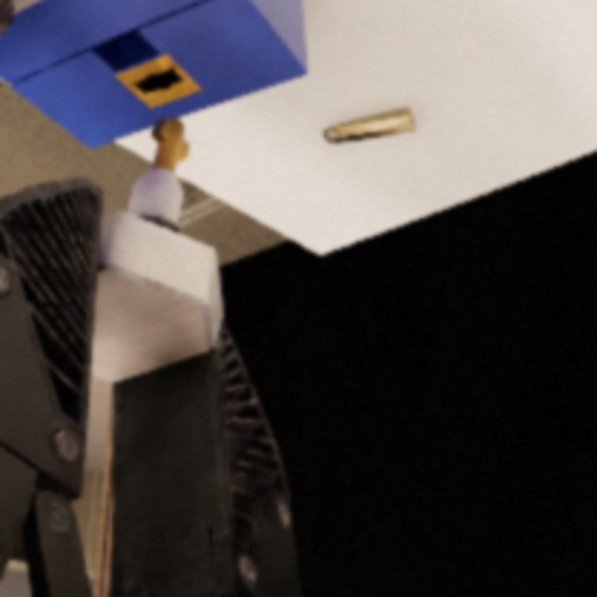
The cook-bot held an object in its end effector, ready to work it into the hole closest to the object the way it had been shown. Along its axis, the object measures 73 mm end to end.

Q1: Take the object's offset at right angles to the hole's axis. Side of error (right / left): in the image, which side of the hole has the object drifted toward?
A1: Right

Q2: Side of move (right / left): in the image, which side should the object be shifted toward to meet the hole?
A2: Left

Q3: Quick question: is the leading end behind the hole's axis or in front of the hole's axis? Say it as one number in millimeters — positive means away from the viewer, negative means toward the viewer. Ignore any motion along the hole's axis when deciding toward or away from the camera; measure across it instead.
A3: -1.7

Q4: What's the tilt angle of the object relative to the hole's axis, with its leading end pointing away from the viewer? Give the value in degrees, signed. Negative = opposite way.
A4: 17

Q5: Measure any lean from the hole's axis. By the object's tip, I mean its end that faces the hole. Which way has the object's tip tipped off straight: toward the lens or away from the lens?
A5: Away from the lens, by 17°.
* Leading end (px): (175, 121)
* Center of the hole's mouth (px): (158, 83)
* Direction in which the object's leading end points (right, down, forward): [0.17, -0.70, 0.69]
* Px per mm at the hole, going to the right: 3.6
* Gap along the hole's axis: 14.1 mm
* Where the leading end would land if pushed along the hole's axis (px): (177, 80)
